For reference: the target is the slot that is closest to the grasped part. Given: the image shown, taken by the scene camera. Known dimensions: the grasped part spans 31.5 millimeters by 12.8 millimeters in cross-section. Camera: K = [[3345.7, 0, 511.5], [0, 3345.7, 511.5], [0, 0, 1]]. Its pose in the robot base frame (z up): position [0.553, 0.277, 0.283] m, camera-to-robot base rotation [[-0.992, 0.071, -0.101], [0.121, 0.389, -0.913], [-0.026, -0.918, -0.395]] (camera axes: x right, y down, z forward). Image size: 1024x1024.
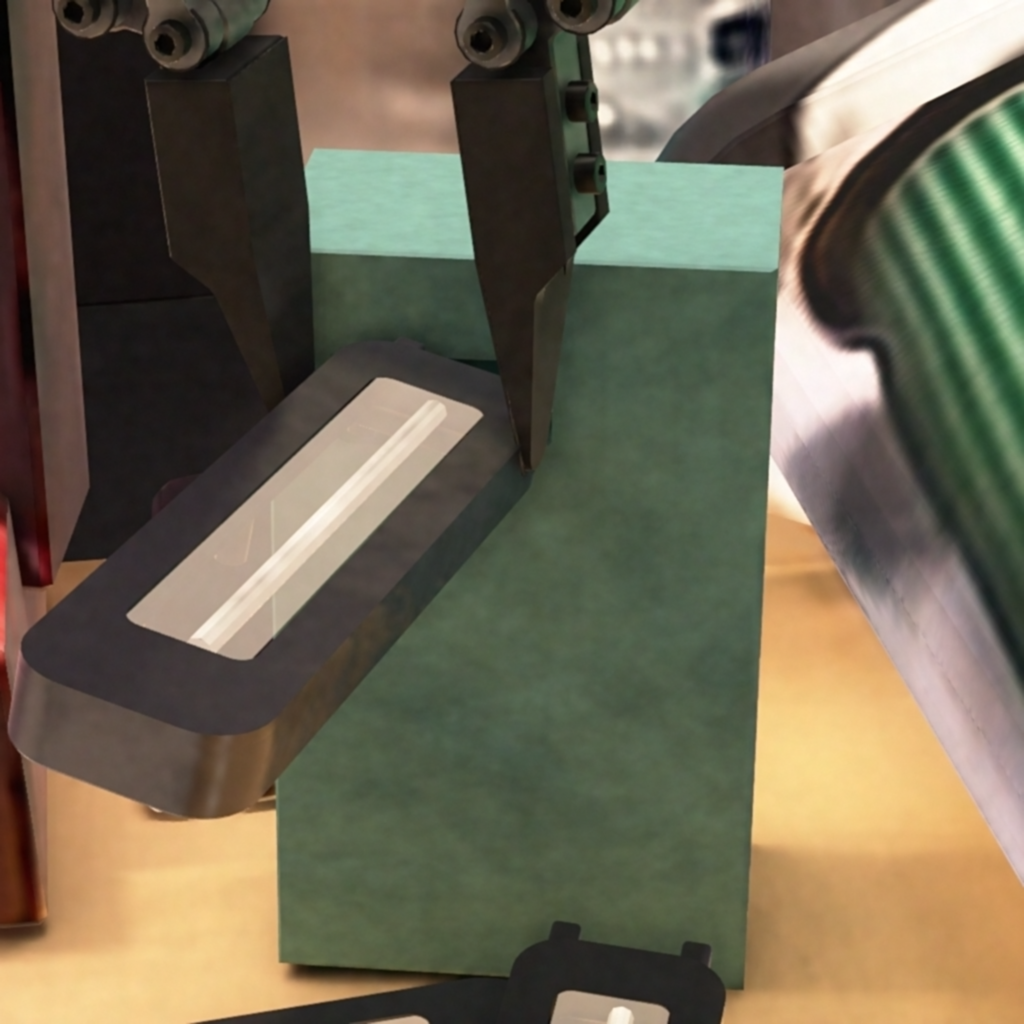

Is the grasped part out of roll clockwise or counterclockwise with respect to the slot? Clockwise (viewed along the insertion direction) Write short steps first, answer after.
Across its leading end, its midline runs from (394, 359) to (548, 411)
Matched to the slot, that would run from (393, 374) to (549, 396)
So it's rolled about 11° clockwise
So: Clockwise
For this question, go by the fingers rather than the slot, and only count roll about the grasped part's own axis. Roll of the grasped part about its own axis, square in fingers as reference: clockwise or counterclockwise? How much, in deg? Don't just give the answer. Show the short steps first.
Across its leading end, its midline runs from (394, 359) to (548, 411)
Square in the fingers, that would run from (393, 383) to (549, 387)
So it's rolled about 18° clockwise
So: Clockwise, 18°
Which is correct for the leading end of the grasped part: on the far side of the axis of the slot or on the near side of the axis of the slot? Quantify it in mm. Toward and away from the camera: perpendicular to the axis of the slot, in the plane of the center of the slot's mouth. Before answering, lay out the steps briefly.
Leading end at (470, 385), slot at (440, 403)
Gap along the axis ≈ 3.9 mm
Pushed straight in, it lands at (473, 375)
Its miss has a component of 35.3 px to the near side
Scale that way ≈ 6.29 px/mm
Offset = 35.3 / 6.29 = 5.6 mm
So: Near side, 5.6 mm
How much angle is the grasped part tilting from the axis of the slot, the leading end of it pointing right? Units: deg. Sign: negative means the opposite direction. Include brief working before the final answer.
Leading end at (470, 385)
50 mm back along its center line: (344, 513)
If it were straight, that would be at (432, 521)
The difference has a component of 86.1 px left
At about 7.54 px/mm, that's 86.1 / 7.54 = 11.4 mm
Its back end leans asin(11.4 / 50) = 13° that way, so its leading end points right
So: +13
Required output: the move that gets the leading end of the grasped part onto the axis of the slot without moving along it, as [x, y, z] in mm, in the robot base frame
[4.9, -1.1, -4.3]
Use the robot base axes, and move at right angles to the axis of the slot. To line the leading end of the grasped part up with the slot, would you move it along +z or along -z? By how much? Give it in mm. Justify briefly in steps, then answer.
Move right ≈ -3.5 mm, along [-0.93, 0.20, -0.29]
Move to the far side ≈ 5.6 mm, along [0.29, -0.06, -0.96]
z: -3.5 × -0.29 + 5.6 × -0.96 = -4.4 mm
So: -z, 4.4 mm
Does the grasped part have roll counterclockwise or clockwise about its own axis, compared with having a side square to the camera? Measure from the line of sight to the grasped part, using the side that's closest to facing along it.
Counterclockwise
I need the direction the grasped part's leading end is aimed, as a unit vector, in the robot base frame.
[-0.44, -0.90, -0.01]
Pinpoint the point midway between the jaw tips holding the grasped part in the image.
(418, 467)
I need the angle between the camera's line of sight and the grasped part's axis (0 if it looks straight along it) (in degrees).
29°
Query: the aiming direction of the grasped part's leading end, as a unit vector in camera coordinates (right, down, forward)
[0.32, -0.37, 0.87]
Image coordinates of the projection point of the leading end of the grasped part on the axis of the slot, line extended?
(438, 412)
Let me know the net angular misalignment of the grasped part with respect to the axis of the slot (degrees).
14°
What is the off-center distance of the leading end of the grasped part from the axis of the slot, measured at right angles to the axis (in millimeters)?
6.6 mm
